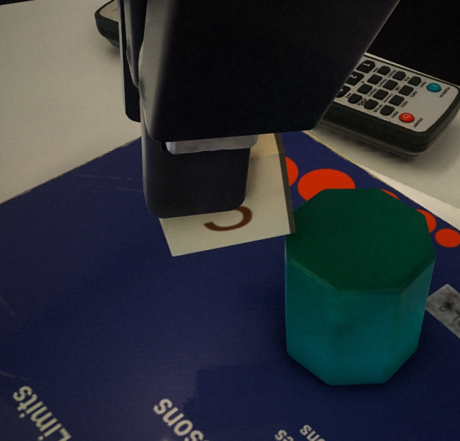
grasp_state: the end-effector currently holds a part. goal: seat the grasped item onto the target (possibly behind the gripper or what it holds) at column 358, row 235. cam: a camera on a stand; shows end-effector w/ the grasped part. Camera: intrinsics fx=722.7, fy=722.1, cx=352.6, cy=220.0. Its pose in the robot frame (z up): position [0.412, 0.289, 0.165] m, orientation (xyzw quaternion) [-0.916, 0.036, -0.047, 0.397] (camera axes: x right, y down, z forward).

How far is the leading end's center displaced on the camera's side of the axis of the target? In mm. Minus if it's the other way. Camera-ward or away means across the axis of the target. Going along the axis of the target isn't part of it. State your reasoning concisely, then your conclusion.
Leading end at [228, 204], target at [358, 235]
Gap along the axis ≈ 3.0 mm
Pushed straight on, it lands at [228, 212]
Its miss has a component of 22.3 px farther from the camera
Scale that way ≈ 2.62 px/mm
Offset = 22.3 / 2.62 = 8.5 mm
Answer: -8.5

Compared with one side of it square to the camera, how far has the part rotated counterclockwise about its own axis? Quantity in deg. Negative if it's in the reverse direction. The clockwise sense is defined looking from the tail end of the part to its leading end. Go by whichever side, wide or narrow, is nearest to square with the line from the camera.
-3

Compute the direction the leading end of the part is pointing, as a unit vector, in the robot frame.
[0.10, 0.10, -0.99]

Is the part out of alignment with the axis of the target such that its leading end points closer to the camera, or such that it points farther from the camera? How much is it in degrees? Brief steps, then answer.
Leading end at [228, 204]
10 mm back along its center line: [221, 177]
If it were straight, that would be at [225, 174]
The difference has a component of 2.6 px closer to the camera
At about 2.55 px/mm, that's 2.6 / 2.55 = 1.0 mm
Its tail end leans asin(1.0 / 10) = 6° that way, so its leading end points farther from the camera
Answer: 6 degrees farther

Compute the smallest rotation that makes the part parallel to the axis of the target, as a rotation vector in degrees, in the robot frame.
[-6, 5, 0]

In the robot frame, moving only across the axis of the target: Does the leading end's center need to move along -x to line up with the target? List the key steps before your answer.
Move right ≈ 34.0 mm, along [1.00, -0.04, 0.00]
Move farther from the camera ≈ -8.5 mm, along [0.04, 1.00, 0.00]
x: 34.0 × 1.0 + -8.5 × 0.04 = 33.7 mm
Answer: no

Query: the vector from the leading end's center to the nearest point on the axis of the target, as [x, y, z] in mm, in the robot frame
[33.6, -10.0, 0.0]

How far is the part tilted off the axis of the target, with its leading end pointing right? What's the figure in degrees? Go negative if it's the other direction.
5

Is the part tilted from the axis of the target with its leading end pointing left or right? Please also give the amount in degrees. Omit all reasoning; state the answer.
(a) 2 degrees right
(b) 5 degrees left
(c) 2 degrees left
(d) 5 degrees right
d

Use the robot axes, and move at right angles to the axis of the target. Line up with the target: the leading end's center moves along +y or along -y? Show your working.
Move right ≈ 34.0 mm, along [1.00, -0.04, 0.00]
Move farther from the camera ≈ -8.5 mm, along [0.04, 1.00, 0.00]
y: 34.0 × -0.04 + -8.5 × 1.0 = -9.9 mm
Answer: -y
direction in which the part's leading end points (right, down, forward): [0.03, 0.65, 0.76]
